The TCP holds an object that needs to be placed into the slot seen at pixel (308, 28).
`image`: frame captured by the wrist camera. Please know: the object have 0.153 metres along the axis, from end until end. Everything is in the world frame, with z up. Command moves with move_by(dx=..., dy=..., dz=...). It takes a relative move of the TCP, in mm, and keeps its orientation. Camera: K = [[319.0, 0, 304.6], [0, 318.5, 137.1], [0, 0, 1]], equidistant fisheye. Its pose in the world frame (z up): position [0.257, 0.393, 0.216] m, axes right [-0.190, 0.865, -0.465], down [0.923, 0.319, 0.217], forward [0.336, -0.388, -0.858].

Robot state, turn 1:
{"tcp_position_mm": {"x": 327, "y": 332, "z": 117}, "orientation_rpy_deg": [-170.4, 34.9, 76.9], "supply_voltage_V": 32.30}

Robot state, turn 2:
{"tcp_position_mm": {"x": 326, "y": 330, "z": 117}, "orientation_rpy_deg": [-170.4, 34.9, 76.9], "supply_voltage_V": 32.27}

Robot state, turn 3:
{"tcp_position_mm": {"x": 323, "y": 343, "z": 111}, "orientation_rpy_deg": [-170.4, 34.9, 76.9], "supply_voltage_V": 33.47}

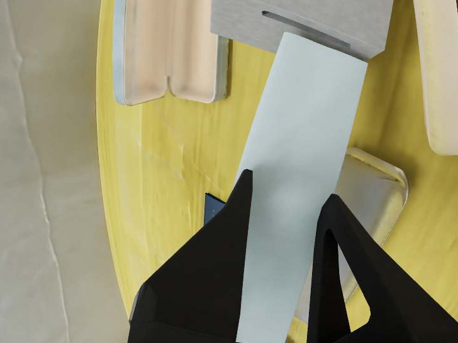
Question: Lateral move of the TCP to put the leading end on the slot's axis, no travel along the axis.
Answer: move_by(dx=-2, dy=-9, dz=7)

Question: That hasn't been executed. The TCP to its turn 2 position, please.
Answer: move_by(dx=3, dy=-13, dz=6)

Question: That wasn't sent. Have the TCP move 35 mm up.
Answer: move_by(dx=0, dy=0, dz=35)
